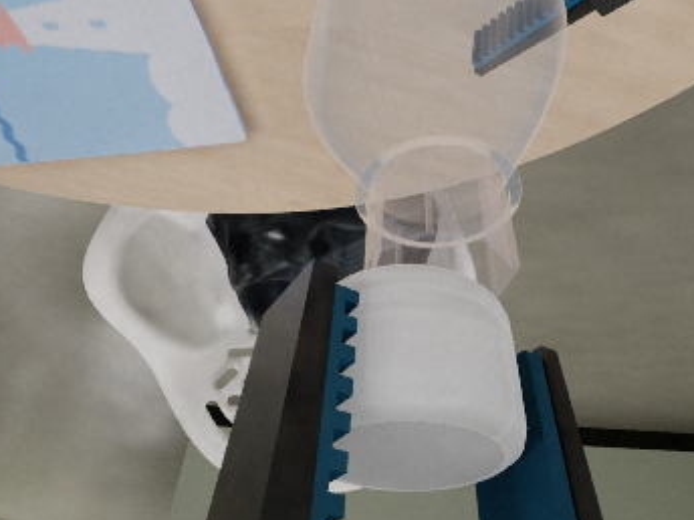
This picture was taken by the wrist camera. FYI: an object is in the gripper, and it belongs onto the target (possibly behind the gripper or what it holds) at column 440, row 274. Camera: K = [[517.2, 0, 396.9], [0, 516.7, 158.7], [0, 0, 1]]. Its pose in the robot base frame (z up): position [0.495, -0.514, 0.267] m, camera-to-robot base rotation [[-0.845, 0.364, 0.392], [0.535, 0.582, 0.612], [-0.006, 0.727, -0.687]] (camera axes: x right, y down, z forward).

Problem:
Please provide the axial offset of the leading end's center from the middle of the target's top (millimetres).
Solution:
7
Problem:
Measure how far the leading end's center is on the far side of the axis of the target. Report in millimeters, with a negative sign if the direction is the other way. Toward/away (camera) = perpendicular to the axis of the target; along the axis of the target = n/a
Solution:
+1
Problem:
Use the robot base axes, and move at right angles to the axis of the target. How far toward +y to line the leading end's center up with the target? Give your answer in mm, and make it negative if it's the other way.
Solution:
+2
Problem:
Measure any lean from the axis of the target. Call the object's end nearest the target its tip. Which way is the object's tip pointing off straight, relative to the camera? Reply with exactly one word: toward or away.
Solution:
away
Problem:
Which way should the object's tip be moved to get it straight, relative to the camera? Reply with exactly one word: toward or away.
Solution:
toward
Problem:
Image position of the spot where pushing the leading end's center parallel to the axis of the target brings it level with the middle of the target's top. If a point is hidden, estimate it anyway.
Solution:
x=407, y=277
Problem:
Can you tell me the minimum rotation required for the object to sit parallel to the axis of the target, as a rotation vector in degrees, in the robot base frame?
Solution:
[-4, 2, 0]
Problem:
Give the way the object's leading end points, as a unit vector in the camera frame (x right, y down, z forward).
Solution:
[0.01, -0.67, 0.74]
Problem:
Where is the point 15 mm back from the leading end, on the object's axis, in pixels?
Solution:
x=407, y=408
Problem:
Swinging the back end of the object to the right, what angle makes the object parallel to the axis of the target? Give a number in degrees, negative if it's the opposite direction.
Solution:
0
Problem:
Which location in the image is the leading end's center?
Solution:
x=407, y=316
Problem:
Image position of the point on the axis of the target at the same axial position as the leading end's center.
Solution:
x=442, y=313
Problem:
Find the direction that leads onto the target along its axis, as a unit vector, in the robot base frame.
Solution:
[0.00, 0.00, -1.00]
